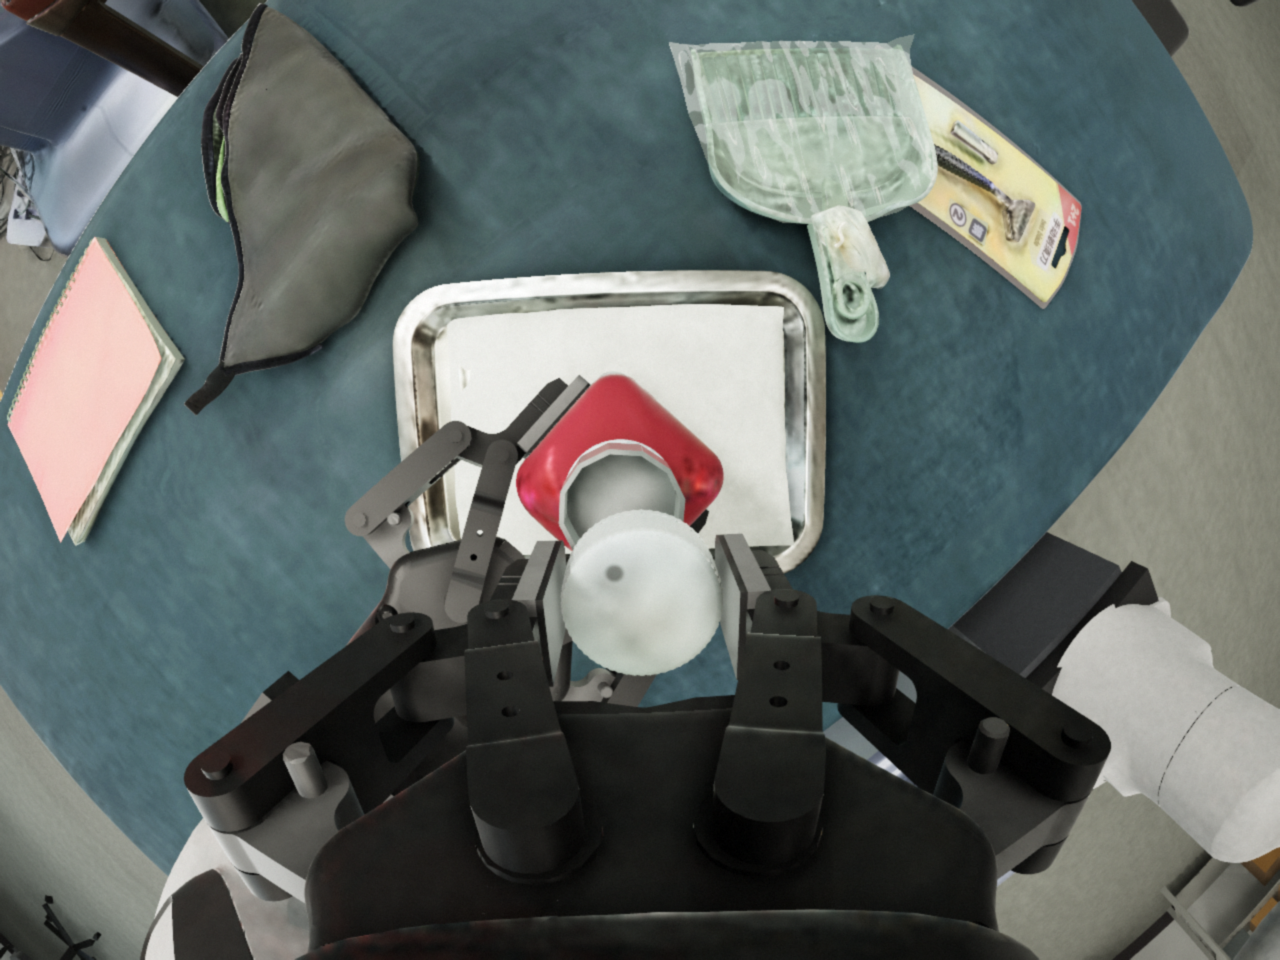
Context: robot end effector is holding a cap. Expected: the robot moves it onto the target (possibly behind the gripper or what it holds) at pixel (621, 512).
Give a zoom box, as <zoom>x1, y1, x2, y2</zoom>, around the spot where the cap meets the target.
<zoom>470, 330, 890, 750</zoom>
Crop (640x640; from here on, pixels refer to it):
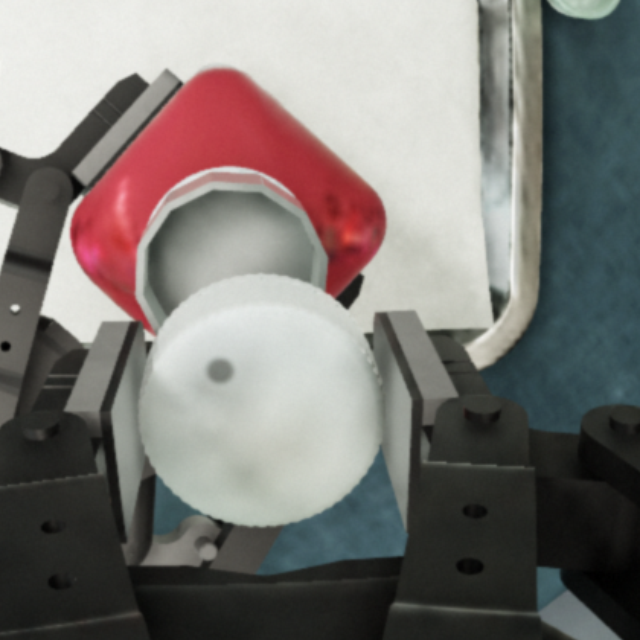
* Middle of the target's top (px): (230, 277)
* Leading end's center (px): (260, 382)
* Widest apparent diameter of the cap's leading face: 228 px
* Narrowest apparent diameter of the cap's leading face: 210 px
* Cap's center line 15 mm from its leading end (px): (262, 416)
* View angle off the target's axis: 14.4°
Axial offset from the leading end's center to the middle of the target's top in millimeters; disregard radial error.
Can't tell exactly from nearly end-on: about 0 to 11 mm. A look from the side would settle it.
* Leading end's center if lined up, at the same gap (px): (231, 285)
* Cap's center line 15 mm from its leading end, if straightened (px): (263, 415)
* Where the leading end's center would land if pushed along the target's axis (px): (258, 371)
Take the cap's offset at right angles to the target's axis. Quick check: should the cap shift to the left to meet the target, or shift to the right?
It should shift to the left.
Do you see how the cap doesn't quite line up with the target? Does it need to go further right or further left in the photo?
It needs to go further left.
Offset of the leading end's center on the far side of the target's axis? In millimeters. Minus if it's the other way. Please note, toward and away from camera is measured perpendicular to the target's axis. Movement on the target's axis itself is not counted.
18.4
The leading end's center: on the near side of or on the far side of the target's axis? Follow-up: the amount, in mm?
Far side, 18.4 mm
